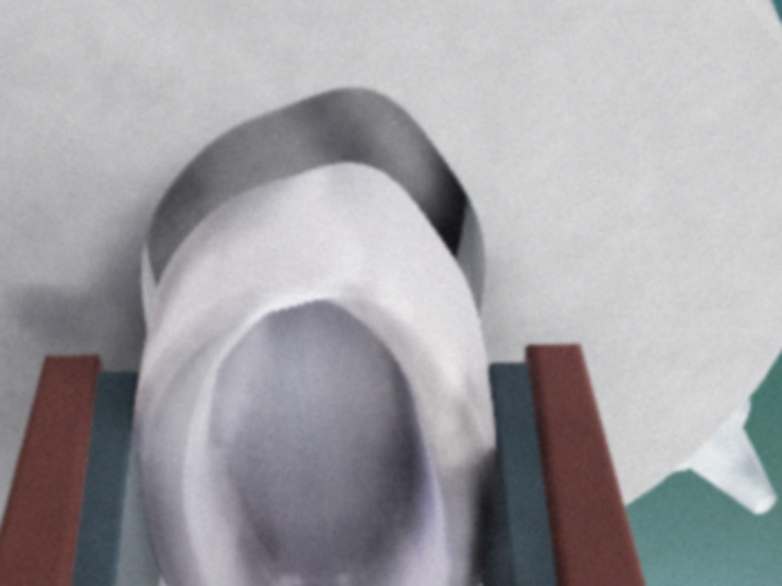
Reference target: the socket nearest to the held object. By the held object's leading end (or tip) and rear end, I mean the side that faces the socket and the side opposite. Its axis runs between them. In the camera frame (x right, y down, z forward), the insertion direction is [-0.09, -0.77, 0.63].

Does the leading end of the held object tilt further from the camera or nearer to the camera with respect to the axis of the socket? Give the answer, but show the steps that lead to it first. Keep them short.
Leading end at (317, 386)
10 mm back along its center line: (317, 474)
If it were straight, that would be at (327, 476)
The difference has a component of 3.0 px nearer to the camera
At about 7.7 px/mm, that's 3.0 / 7.7 = 0.4 mm
Its rear end leans asin(0.4 / 10) = 2° that way, so its leading end points further from the camera
=> further
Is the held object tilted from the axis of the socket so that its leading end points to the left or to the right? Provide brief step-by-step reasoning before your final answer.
Leading end at (317, 386)
10 mm back along its center line: (317, 474)
If it were straight, that would be at (327, 476)
The difference has a component of 9.7 px to the left
At about 12.24 px/mm, that's 9.7 / 12.24 = 0.8 mm
Its rear end leans asin(0.8 / 10) = 5° that way, so its leading end points to the right
=> right
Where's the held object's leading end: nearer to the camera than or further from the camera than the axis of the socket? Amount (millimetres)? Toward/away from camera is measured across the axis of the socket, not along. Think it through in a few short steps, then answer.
Leading end at (317, 386), socket at (316, 322)
Gap along the axis ≈ 5.7 mm
Pushed straight in, it lands at (312, 339)
Its miss has a component of 15.8 px further from the camera
Scale that way ≈ 8.02 px/mm
Offset = 15.8 / 8.02 = 2.0 mm
=> further, 2.0 mm
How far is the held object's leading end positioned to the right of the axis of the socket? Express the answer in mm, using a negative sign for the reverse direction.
-0.5
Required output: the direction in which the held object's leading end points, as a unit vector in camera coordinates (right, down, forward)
[-0.01, -0.75, 0.66]
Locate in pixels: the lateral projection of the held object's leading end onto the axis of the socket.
(322, 370)
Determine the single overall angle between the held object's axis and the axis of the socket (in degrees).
5°
